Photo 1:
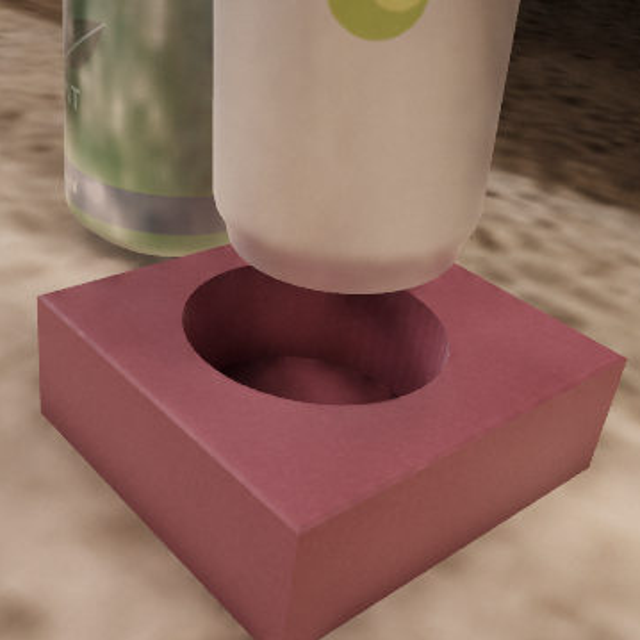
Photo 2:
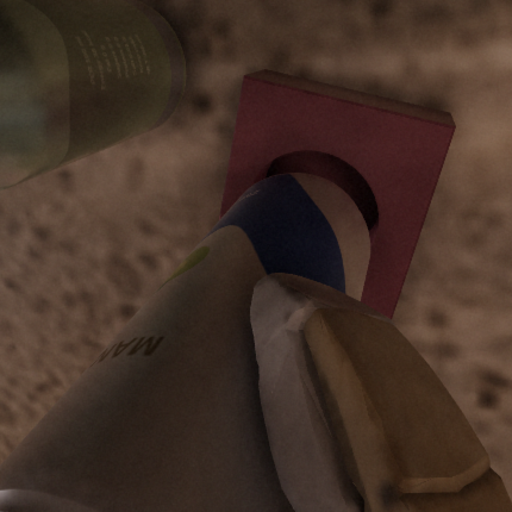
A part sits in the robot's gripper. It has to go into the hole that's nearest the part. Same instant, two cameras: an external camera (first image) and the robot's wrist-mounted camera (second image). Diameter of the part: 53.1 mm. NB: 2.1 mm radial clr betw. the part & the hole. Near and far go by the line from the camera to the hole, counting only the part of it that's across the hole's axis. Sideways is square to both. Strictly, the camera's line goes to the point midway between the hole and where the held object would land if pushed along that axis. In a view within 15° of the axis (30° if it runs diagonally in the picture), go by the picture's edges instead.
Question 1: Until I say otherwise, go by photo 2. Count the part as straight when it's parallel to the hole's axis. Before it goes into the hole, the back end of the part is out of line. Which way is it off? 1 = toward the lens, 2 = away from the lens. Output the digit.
2
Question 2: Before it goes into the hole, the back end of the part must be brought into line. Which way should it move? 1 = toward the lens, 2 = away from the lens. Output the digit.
1
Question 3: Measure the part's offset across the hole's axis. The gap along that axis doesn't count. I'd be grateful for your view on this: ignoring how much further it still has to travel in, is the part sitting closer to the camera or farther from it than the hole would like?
closer
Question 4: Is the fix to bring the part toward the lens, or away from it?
Away from the lens, 3 mm.
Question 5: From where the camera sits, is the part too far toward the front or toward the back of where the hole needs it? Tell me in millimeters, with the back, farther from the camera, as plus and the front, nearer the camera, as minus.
-3 mm
